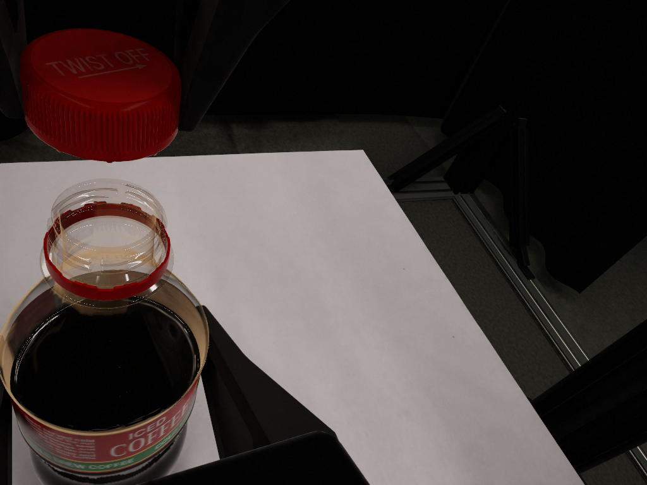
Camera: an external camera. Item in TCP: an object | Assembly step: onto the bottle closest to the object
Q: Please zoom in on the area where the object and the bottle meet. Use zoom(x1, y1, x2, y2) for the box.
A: zoom(0, 50, 270, 320)
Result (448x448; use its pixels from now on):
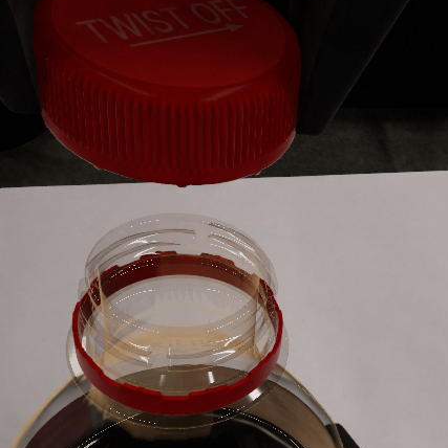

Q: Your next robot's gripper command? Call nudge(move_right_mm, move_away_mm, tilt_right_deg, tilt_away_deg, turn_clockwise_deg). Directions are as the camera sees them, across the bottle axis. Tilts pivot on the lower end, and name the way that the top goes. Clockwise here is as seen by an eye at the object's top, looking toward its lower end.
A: nudge(0.4, -4.4, -1, 0, 0)

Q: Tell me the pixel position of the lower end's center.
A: [175, 111]

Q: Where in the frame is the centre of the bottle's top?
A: [181, 269]

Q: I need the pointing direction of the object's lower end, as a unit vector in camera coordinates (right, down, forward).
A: [-0.30, 0.65, 0.70]

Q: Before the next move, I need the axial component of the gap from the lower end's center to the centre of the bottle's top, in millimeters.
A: 24.7

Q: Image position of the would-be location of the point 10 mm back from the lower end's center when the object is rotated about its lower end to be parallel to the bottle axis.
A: [173, 42]

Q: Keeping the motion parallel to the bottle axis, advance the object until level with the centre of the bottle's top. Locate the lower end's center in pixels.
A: [178, 247]

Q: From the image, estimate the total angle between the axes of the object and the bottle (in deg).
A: 0.5
